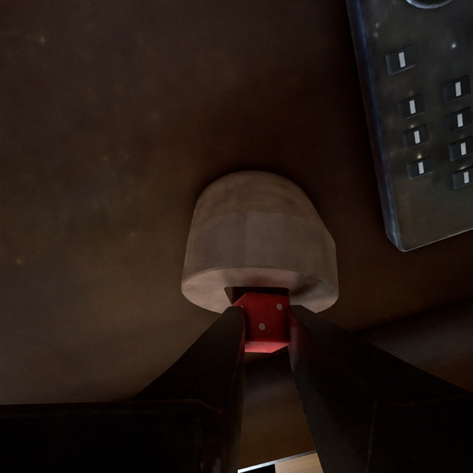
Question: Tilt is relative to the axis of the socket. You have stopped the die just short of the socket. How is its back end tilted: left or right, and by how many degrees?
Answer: Right, 6°
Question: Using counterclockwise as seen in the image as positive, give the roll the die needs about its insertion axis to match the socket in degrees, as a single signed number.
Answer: 29
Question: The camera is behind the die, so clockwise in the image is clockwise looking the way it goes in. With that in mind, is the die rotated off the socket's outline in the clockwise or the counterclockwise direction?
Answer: It's rotated off in the clockwise direction.
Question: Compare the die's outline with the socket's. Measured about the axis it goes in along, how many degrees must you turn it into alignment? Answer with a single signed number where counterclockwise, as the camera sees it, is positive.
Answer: +29 degrees
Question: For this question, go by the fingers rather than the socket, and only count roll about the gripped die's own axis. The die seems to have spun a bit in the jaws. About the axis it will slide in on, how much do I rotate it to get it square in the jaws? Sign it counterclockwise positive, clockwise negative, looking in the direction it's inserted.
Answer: 20°
